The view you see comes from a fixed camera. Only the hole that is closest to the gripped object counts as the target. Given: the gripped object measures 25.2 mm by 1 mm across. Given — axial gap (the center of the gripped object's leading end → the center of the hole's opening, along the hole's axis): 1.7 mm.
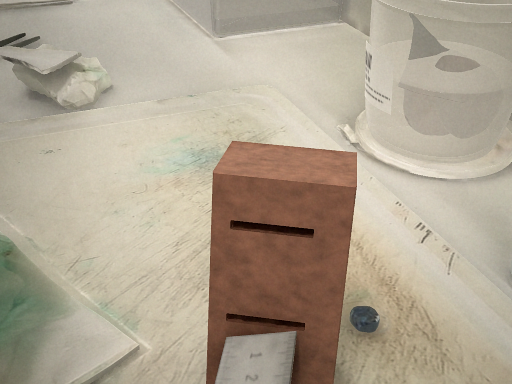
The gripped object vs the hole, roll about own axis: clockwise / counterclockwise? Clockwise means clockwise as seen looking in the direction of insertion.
counterclockwise
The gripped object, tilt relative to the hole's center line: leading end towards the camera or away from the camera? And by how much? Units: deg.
10 degrees towards
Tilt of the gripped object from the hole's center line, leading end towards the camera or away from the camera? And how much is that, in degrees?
10 degrees towards
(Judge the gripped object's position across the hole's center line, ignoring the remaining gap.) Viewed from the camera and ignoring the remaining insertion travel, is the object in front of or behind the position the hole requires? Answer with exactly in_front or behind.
behind
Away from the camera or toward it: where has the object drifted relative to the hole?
Away from it
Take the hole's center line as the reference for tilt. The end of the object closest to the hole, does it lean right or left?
It leans left.
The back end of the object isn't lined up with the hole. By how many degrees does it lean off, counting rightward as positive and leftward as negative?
+2°
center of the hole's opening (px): (265, 322)
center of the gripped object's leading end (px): (261, 334)
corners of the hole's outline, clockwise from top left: (226, 313), (305, 323), (304, 331), (226, 321)
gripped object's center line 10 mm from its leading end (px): (257, 355)
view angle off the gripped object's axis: 44 degrees
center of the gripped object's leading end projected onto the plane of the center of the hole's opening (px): (261, 332)
